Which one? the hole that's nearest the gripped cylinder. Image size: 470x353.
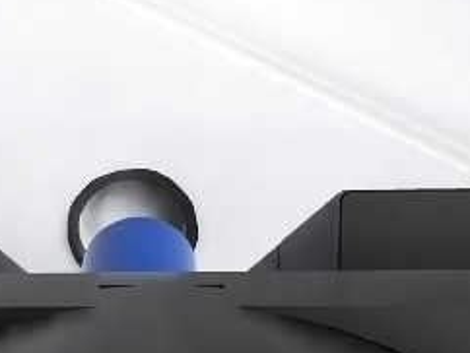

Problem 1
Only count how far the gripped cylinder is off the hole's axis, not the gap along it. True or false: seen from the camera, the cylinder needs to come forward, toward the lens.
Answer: False

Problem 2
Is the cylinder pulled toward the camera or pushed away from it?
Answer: pulled

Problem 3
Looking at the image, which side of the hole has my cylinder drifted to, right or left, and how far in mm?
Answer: Right, 1.4 mm
